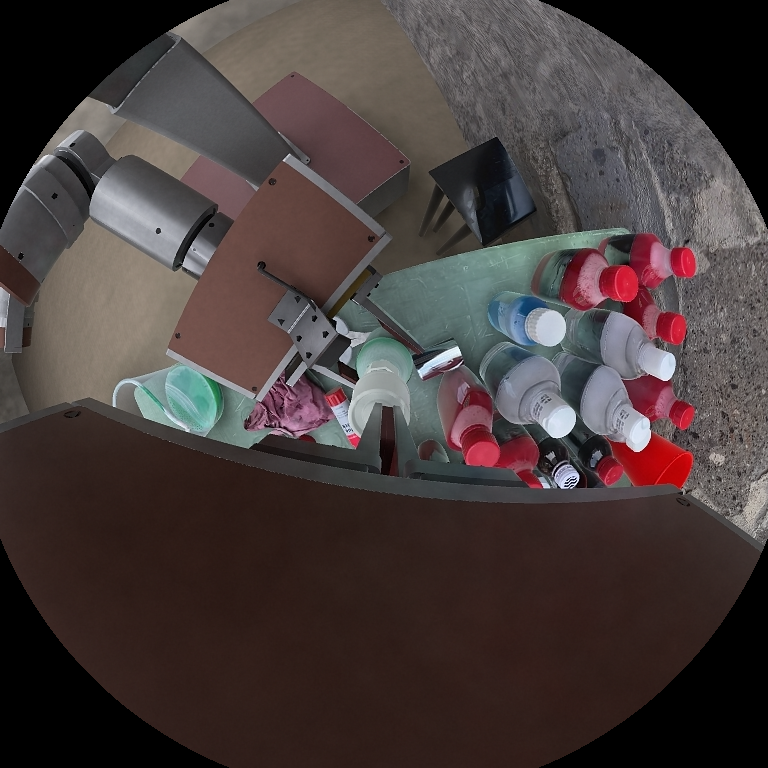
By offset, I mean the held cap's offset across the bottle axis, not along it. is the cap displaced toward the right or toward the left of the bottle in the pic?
toward the right
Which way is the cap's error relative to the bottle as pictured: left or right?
Right
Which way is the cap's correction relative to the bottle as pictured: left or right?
Left
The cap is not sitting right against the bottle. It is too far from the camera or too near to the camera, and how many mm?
Too near to the camera, by 4.1 mm.
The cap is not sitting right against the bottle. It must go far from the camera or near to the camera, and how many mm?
Far from the camera, by 4.1 mm.
